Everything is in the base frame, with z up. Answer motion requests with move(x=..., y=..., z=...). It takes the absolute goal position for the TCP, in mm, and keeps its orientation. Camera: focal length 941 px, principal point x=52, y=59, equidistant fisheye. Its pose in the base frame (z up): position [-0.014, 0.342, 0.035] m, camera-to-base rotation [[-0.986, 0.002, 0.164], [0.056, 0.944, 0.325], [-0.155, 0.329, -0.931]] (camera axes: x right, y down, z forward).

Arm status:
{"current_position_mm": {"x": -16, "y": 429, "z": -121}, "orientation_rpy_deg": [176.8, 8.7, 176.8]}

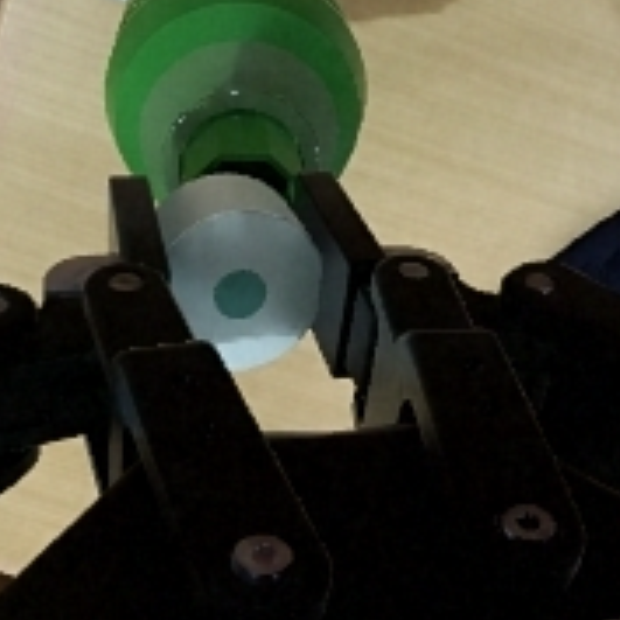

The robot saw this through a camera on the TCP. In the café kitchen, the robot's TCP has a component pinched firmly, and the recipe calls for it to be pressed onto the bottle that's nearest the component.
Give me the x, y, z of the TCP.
{"x": -16, "y": 429, "z": -121}
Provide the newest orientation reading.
[176.8, 8.7, 176.8]
